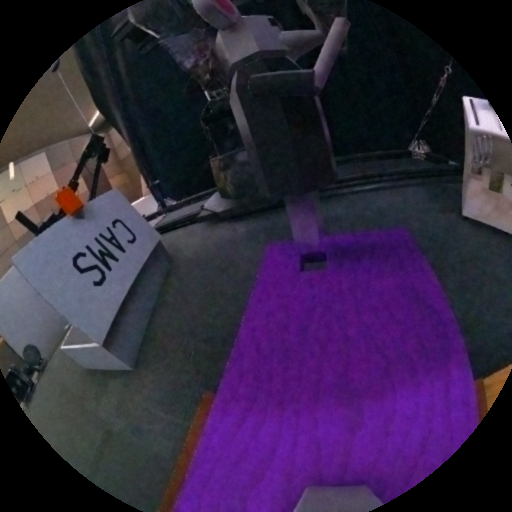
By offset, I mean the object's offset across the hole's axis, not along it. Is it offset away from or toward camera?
Toward
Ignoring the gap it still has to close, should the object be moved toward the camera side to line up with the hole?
No
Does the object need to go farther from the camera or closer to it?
Farther from the camera, by 2 mm.
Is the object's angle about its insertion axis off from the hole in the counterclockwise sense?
No.
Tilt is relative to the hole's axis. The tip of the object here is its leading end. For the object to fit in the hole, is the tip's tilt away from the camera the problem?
No
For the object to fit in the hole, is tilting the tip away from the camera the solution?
Yes
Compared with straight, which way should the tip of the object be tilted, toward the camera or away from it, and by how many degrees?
Away from the camera, 4°
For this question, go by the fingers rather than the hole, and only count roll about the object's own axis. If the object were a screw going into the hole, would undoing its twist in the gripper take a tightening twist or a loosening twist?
It would take a loosening twist of 12 degrees.
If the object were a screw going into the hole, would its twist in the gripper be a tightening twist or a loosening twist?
It would be a tightening twist of 12 degrees.
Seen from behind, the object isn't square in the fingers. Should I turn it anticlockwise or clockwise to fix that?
anticlockwise
